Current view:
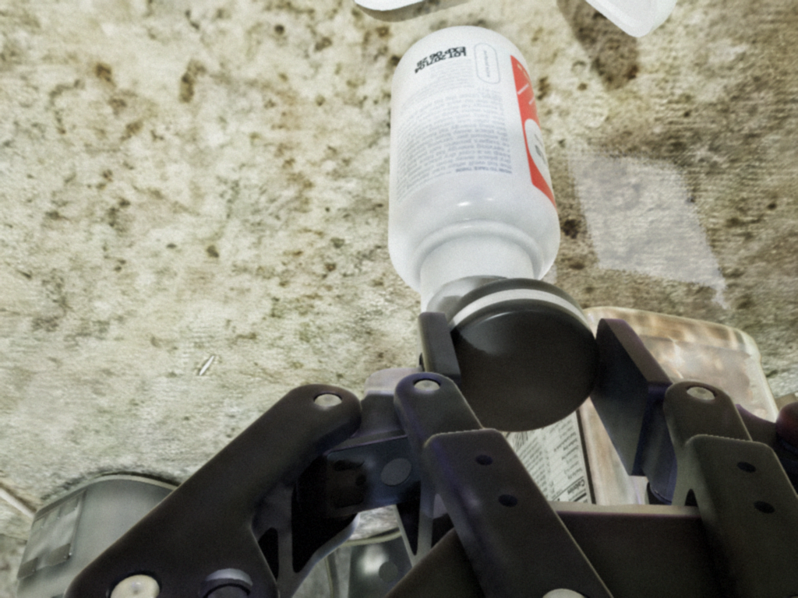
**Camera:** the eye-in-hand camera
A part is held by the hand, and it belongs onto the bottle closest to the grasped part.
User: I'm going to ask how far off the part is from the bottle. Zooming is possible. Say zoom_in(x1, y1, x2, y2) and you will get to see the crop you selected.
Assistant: zoom_in(360, 170, 660, 470)
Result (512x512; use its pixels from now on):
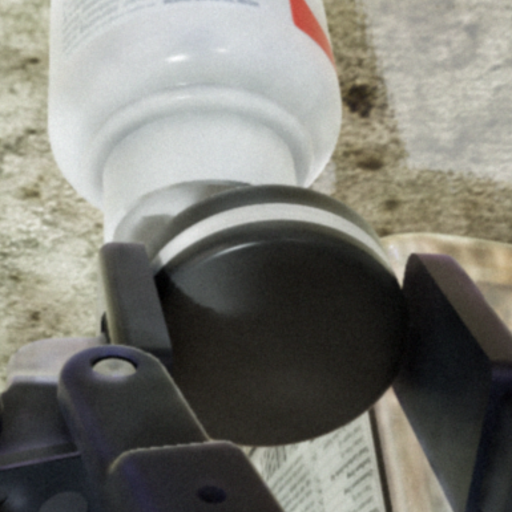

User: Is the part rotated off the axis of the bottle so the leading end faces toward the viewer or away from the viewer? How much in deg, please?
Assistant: away, 20°

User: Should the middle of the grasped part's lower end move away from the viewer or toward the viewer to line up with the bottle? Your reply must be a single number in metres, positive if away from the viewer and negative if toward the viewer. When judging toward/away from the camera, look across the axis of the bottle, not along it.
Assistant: -0.0018

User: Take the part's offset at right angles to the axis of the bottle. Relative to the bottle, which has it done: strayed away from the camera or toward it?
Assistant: away

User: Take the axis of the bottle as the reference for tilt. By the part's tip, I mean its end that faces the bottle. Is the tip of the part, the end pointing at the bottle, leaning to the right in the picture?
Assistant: No

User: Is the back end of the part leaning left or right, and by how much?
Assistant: Right, 3°
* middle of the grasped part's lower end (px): [259, 292]
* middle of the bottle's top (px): [202, 242]
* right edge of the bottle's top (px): [303, 232]
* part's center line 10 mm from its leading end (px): [268, 332]
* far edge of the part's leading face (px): [269, 389]
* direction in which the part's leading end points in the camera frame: [0.01, -0.54, 0.84]
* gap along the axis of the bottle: 0.0093 m
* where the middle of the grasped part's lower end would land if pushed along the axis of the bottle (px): [253, 244]
